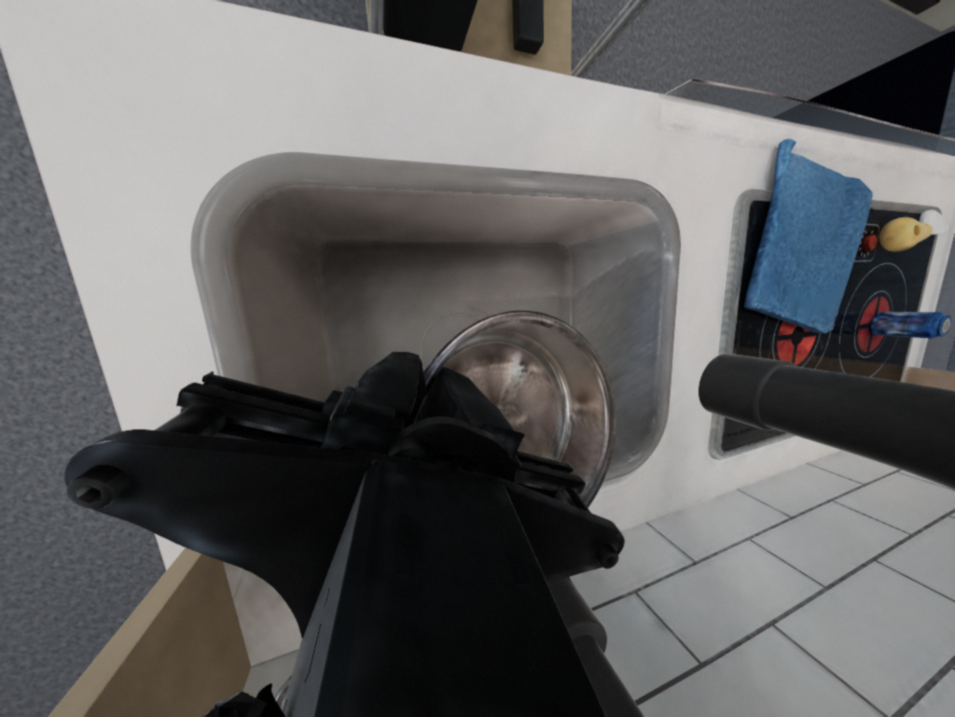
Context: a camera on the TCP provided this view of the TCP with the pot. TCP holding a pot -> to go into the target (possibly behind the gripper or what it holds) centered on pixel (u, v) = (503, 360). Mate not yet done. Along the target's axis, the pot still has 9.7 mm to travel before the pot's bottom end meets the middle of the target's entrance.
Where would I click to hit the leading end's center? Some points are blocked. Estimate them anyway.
(494, 418)
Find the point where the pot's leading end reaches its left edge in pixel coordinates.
(409, 431)
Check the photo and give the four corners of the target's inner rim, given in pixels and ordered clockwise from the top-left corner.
(200, 167), (675, 200), (656, 457), (286, 562)
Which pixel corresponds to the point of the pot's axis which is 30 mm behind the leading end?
(528, 432)
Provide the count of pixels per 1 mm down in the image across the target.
1.9
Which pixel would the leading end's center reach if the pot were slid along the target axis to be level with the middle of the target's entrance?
(487, 411)
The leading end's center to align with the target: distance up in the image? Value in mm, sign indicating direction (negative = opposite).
27.0
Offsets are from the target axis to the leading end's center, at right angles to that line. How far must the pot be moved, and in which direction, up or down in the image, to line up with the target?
27.0 mm up
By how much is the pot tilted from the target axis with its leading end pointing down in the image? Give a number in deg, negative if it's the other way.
9.1
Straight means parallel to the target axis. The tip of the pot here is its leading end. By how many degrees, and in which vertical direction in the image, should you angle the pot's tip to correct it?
9.1° up
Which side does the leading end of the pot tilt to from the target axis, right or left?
Left
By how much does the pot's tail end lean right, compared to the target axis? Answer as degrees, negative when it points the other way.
5.5
